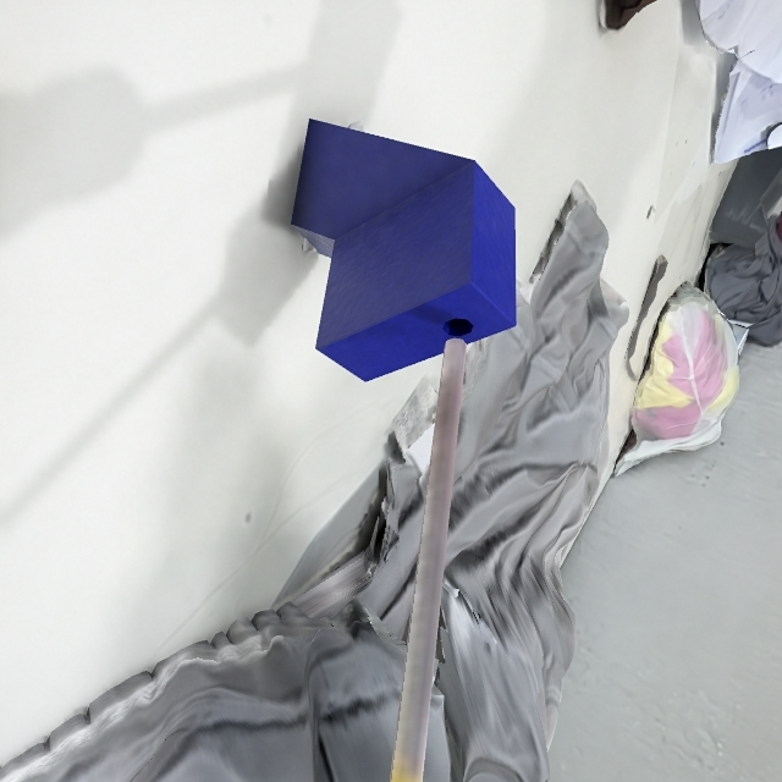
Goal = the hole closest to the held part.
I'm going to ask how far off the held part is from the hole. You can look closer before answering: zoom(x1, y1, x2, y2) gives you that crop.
zoom(410, 300, 610, 500)
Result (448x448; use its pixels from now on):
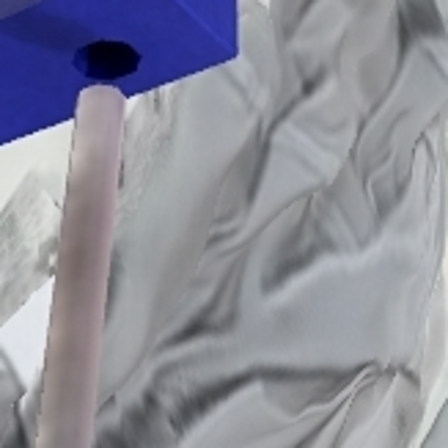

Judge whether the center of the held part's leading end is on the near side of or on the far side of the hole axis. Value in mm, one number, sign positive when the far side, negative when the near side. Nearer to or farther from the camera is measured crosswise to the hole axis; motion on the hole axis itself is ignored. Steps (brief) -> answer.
Leading end at [101, 100], hole at [106, 60]
Gap along the axis ≈ 6.3 mm
Pushed straight in, it lands at [104, 46]
Its miss has a component of 14.0 px to the near side
Scale that way ≈ 6.13 px/mm
Offset = 14.0 / 6.13 = 2.3 mm
Answer: -2.3

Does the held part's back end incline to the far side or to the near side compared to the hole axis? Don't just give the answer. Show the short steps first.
Leading end at [101, 100]
20 mm back along its center line: [77, 277]
If it were straight, that would be at [92, 287]
The difference has a component of 8.4 px to the near side
At about 5.29 px/mm, that's 8.4 / 5.29 = 1.6 mm
Its back end leans asin(1.6 / 20) = 5° that way, so its leading end points to the far side
Answer: near side

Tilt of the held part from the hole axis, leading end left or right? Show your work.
Leading end at [101, 100]
20 mm back along its center line: [77, 277]
If it were straight, that would be at [92, 287]
The difference has a component of 15.0 px left
At about 11.51 px/mm, that's 15.0 / 11.51 = 1.3 mm
Its back end leans asin(1.3 / 20) = 4° that way, so its leading end points right
Answer: right
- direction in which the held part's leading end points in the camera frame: [0.16, -0.81, 0.56]
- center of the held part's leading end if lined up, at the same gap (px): [104, 113]
